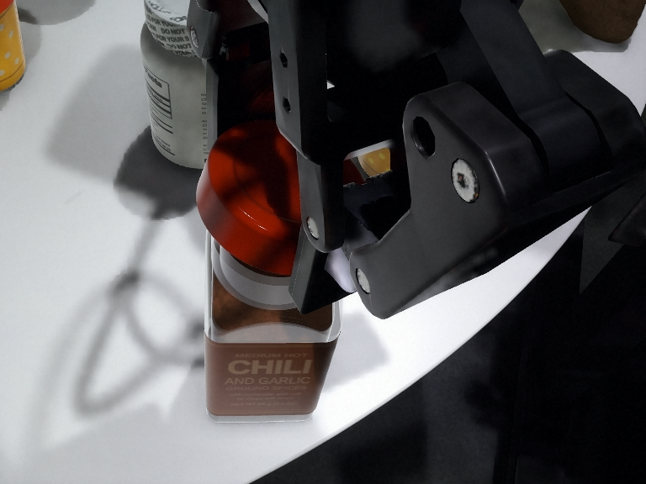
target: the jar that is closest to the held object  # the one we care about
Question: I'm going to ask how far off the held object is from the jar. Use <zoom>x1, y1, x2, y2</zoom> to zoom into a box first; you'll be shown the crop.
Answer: <zoom>150, 50, 440, 340</zoom>
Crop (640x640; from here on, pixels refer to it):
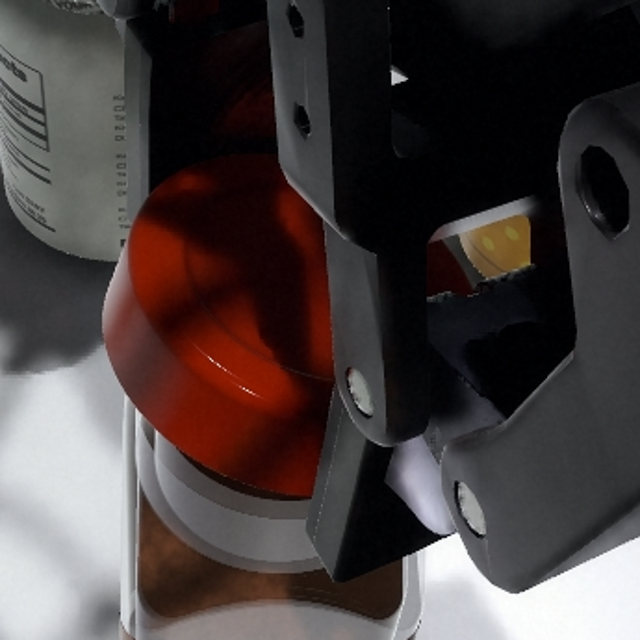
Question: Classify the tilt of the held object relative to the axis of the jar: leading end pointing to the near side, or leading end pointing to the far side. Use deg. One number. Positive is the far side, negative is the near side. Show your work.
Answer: Leading end at (279, 353)
10 mm back along its center line: (304, 299)
If it were straight, that would be at (285, 304)
The difference has a component of 10.0 px to the far side
At about 6.74 px/mm, that's 10.0 / 6.74 = 1.5 mm
Its rear end leans asin(1.5 / 10) = 9° that way, so its leading end points to the near side
Final answer: -9
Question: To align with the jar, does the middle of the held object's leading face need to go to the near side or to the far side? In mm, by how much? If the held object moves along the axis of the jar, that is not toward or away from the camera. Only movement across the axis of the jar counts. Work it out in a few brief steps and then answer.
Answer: Leading end at (279, 353), jar at (284, 390)
Gap along the axis ≈ 10.7 mm
Pushed straight on, it lands at (273, 400)
Its miss has a component of 11.6 px to the near side
Scale that way ≈ 6.45 px/mm
Offset = 11.6 / 6.45 = 1.8 mm
Final answer: Far side, 1.8 mm
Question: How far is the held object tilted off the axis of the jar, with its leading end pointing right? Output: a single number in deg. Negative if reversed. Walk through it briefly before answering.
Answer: Leading end at (279, 353)
10 mm back along its center line: (304, 299)
If it were straight, that would be at (285, 304)
The difference has a component of 18.8 px right
At about 8.44 px/mm, that's 18.8 / 8.44 = 2.2 mm
Its rear end leans asin(2.2 / 10) = 13° that way, so its leading end points left
Final answer: -13
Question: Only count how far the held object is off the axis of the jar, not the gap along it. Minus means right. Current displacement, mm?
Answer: 1.2 mm
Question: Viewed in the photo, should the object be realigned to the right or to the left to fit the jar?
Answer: Right
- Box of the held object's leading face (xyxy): [101, 223, 445, 498]
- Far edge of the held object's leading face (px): (289, 231)
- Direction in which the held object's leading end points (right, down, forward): [-0.35, 0.61, 0.71]
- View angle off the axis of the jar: 34°
